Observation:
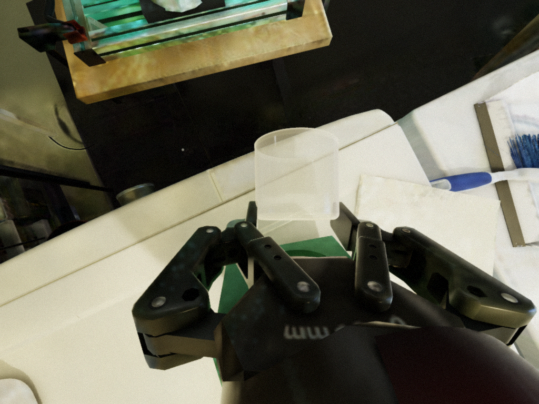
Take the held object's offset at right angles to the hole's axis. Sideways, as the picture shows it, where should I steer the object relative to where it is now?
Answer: Further left
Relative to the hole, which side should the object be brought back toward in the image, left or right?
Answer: Left
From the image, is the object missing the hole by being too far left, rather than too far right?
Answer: No
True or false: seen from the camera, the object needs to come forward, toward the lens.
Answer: True
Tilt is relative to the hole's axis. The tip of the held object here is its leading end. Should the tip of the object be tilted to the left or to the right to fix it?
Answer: The tip should be tilted to the right.
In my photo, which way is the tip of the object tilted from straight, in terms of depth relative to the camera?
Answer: Toward the camera
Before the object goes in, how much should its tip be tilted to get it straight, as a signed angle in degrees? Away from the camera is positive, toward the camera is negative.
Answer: +23.6°
